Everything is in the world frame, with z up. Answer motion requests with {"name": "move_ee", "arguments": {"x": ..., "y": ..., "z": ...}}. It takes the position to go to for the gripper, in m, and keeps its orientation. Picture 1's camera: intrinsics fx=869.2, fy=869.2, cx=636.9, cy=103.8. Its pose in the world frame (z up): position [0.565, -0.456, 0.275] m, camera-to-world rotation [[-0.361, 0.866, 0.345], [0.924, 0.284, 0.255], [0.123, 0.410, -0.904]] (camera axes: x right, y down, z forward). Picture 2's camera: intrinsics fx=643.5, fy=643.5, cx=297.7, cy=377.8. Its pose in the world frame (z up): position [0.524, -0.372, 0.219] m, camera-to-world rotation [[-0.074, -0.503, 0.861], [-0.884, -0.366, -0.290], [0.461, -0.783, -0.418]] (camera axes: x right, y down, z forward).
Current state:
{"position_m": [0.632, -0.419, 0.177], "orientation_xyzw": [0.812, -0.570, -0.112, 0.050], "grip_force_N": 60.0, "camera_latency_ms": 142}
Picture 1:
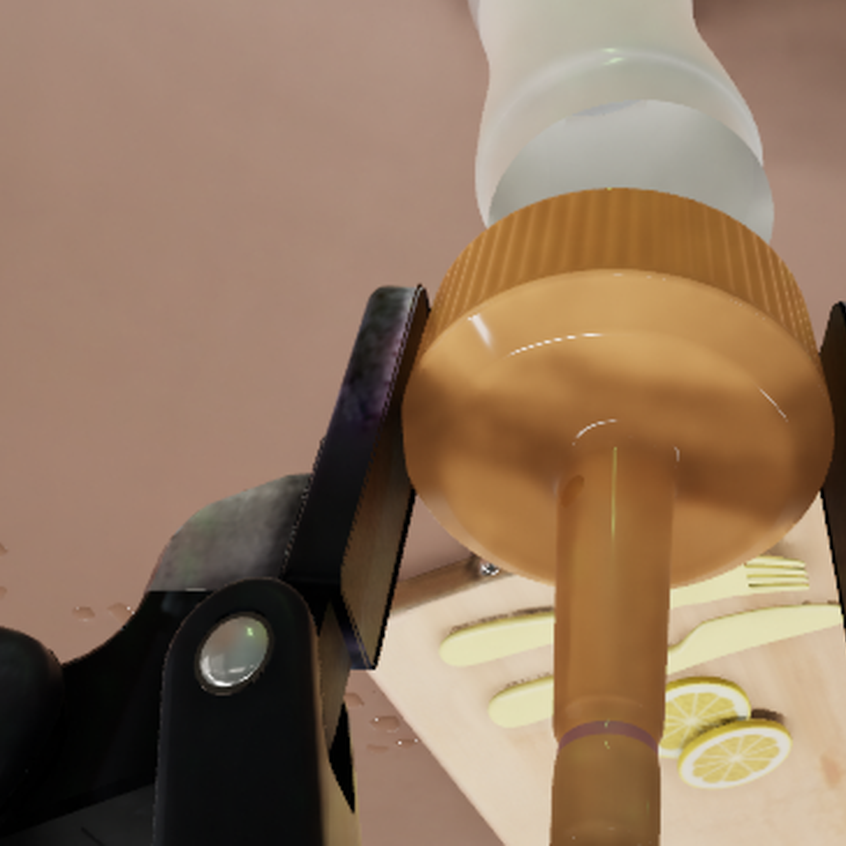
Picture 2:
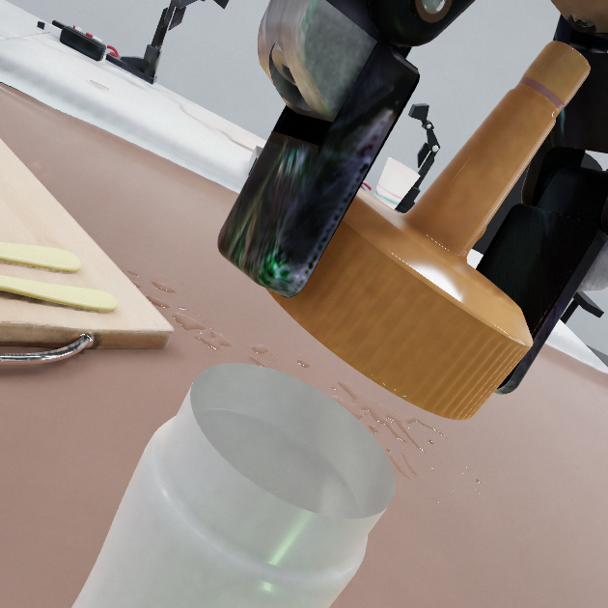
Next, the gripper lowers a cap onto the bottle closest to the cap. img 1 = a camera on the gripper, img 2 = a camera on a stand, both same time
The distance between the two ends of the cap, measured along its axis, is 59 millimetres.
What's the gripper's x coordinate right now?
0.632 m
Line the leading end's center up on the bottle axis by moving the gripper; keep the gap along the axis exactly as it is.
{"name": "move_ee", "arguments": {"x": 0.627, "y": -0.416, "z": 0.177}}
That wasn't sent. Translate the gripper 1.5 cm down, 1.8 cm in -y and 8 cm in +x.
{"name": "move_ee", "arguments": {"x": 0.712, "y": -0.437, "z": 0.162}}
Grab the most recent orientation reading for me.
[0.812, -0.570, -0.112, 0.050]
